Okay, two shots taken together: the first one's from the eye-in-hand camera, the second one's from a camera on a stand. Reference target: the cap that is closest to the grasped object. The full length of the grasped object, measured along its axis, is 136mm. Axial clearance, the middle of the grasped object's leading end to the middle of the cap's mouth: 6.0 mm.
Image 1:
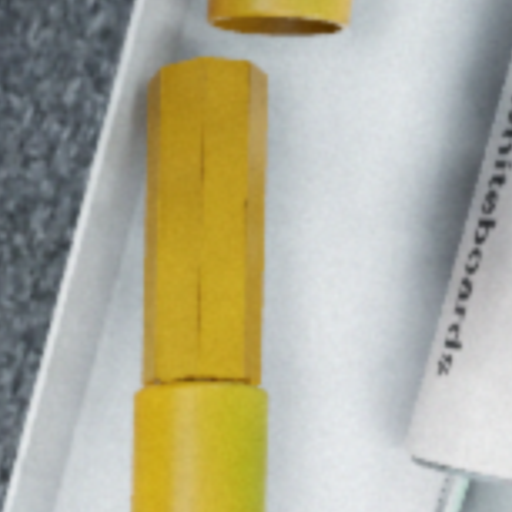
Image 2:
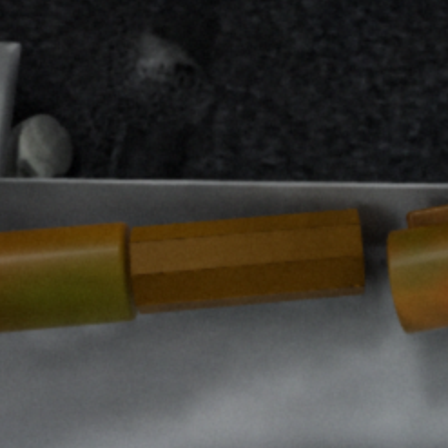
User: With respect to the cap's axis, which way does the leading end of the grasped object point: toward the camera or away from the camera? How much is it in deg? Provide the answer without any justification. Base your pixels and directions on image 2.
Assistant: Away, 15°

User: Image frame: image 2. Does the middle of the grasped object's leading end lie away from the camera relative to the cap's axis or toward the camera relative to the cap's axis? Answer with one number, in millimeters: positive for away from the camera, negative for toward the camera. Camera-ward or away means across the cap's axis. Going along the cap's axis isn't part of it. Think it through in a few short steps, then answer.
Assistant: Image 2: leading end at [360, 251], cap at [398, 283]
Image 1: leading end at [207, 79], cap at [277, 26]
Let g be the gap along the axis, d the offset away from image 2's camera, and s the offset downward in image 2
s ≈ -5.9 mm
In image 2 it looks 5.2 mm out along the axis: 0.99 g - 0.17 d = 5.2
In image 1 it looks -7.2 mm across the axis (right is positive): -0.6 d + 0.8 s = -7.2
Solving: g = 6.0 mm, d = 4.1 mm
So: 4.1

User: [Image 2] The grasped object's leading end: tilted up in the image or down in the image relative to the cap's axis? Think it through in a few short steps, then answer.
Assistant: Leading end at [360, 251]
50 mm back along its center line: [42, 279]
If it were straight, that would be at [70, 300]
The difference has a component of 24.0 px up in the image
At about 6.19 px/mm, that's 24.0 / 6.19 = 3.9 mm
Its back end leans asin(3.9 / 50) = 4° that way, so its leading end points down in the image
So: Down

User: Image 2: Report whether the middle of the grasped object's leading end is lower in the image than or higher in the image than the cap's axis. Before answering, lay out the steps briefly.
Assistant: Leading end at [360, 251], cap at [398, 283]
Gap along the axis ≈ 6.0 mm
Pushed straight in, it lands at [396, 245]
Its miss has a component of 37.4 px up in the image
Scale that way ≈ 6.35 px/mm
Offset = 37.4 / 6.35 = 5.9 mm
So: Higher

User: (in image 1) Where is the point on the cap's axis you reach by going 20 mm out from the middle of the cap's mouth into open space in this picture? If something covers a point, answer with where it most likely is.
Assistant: [255, 208]

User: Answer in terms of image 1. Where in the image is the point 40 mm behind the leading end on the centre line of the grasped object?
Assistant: [199, 423]

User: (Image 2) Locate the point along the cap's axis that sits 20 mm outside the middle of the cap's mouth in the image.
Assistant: [276, 303]

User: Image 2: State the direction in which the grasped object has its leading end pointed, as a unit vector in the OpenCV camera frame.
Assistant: [0.99, -0.08, 0.09]

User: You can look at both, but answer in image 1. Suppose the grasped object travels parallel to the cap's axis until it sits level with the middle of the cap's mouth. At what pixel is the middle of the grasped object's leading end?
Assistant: [213, 23]
